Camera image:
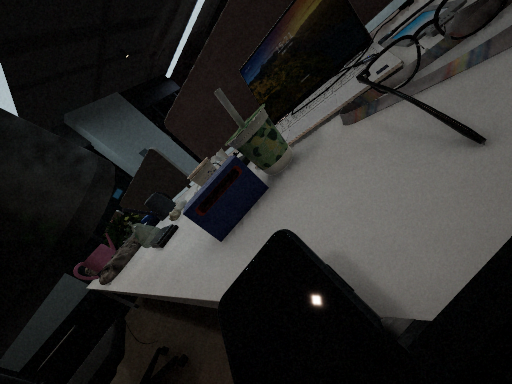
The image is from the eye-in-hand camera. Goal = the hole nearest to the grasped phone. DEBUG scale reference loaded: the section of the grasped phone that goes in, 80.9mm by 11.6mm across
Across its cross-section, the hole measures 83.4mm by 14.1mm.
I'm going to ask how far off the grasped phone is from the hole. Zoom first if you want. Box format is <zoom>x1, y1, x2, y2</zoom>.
<zoom>120, 70, 430, 380</zoom>
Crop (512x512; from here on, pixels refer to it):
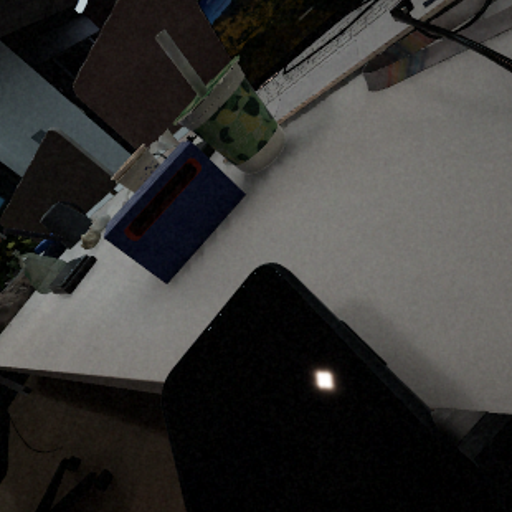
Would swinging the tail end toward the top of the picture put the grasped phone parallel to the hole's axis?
yes
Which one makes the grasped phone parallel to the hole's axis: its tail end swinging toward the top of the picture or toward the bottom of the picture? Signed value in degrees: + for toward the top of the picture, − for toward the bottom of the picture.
12.0
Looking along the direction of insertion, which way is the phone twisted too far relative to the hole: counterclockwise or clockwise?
counterclockwise
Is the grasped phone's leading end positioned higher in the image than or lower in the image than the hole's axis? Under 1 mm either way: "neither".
lower
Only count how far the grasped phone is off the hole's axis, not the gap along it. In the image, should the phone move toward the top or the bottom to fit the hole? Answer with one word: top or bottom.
top
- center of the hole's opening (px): [163, 199]
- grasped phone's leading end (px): [216, 323]
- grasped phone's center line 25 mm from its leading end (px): [240, 368]
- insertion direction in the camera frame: [-0.29, -0.18, 0.94]
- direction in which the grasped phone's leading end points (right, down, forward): [-0.39, -0.37, 0.84]
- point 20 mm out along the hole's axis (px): [166, 203]
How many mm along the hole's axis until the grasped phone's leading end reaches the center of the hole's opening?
Unclear from nearly end-on: probably 150 to 181 mm. A side view would settle it.
